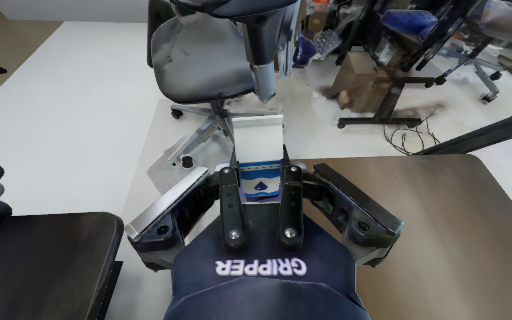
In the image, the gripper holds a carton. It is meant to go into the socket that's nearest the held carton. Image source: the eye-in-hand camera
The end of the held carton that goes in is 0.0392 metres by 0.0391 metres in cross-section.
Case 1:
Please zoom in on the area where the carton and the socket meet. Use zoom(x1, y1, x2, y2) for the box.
zoom(170, 70, 330, 230)
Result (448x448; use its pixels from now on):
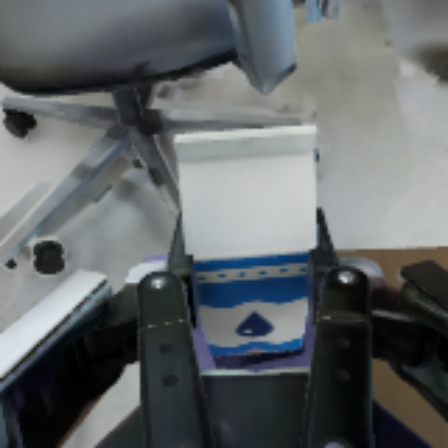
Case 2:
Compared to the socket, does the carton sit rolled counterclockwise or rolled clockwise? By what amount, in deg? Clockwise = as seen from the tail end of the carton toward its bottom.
8° clockwise
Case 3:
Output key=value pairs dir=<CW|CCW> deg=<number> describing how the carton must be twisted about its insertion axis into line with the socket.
dir=CCW deg=8
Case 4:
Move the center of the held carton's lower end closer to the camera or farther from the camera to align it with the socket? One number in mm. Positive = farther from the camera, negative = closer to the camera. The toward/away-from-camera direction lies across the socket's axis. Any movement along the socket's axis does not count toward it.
2.0
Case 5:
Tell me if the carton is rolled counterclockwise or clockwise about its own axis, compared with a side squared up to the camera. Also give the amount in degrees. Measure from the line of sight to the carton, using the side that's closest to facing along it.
2° counterclockwise
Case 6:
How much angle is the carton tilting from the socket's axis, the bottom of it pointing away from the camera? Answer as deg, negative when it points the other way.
-3
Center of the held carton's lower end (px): [253, 313]
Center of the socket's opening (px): [252, 320]
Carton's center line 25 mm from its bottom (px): [252, 285]
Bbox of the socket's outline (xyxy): [200, 273, 306, 372]
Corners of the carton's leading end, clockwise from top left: [209, 280], [290, 273], [301, 351], [212, 358]
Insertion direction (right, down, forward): [-0.03, 0.50, 0.87]
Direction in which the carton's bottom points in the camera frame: [0.04, 0.55, 0.84]
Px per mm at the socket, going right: 2.2
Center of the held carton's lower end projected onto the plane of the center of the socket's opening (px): [252, 324]
